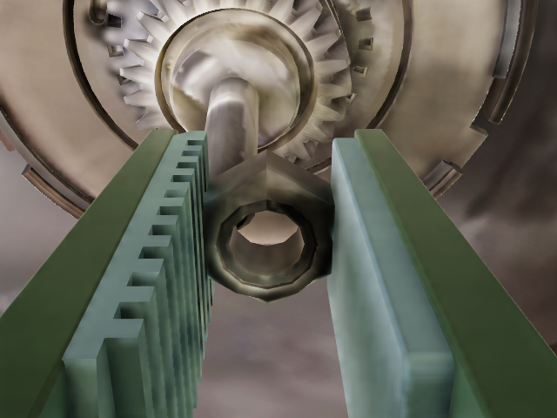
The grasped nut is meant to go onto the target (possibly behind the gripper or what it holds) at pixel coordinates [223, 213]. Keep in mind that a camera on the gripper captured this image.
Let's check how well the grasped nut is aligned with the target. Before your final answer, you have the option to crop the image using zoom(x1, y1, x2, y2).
zoom(120, 160, 350, 390)
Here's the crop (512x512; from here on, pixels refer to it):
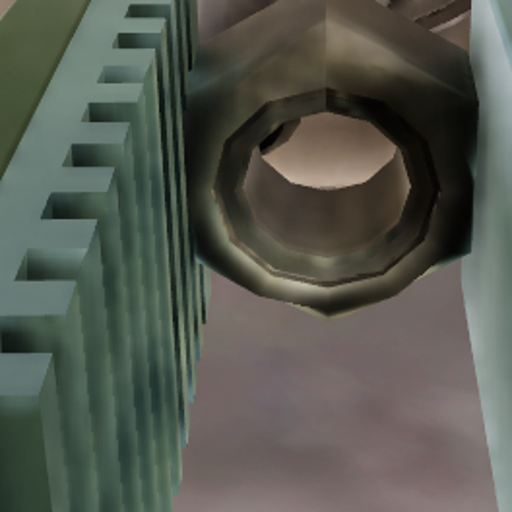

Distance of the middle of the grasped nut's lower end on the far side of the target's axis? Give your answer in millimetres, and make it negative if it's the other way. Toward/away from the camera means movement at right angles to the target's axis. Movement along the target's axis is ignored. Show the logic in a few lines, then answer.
Leading end at [327, 124], target at [231, 117]
Gap along the axis ≈ 3.0 mm
Pushed straight on, it lands at [327, 94]
Its miss has a component of 28.0 px toward the camera
Scale that way ≈ 12.43 px/mm
Offset = 28.0 / 12.43 = 2.3 mm
=> -2.3

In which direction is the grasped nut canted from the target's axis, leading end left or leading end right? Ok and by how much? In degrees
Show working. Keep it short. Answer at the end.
Leading end at [327, 124]
10 mm back along its center line: [326, 206]
If it were straight, that would be at [327, 236]
The difference has a component of 3.0 px left
At about 18.16 px/mm, that's 3.0 / 18.16 = 0.2 mm
Its back end leans asin(0.2 / 10) = 1° that way, so its leading end points right
=> right, 1 deg

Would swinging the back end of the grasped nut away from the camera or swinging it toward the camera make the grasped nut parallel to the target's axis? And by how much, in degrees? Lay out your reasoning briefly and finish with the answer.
Leading end at [327, 124]
10 mm back along its center line: [326, 206]
If it were straight, that would be at [327, 236]
The difference has a component of 27.6 px toward the camera
At about 13.43 px/mm, that's 27.6 / 13.43 = 2.1 mm
Its back end leans asin(2.1 / 10) = 12° that way, so its leading end points away from the camera
=> away, 12 deg
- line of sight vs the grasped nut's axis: 27 deg
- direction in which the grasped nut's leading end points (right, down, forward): [-0.01, -0.44, 0.90]
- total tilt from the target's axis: 12 deg
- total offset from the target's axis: 6.5 mm
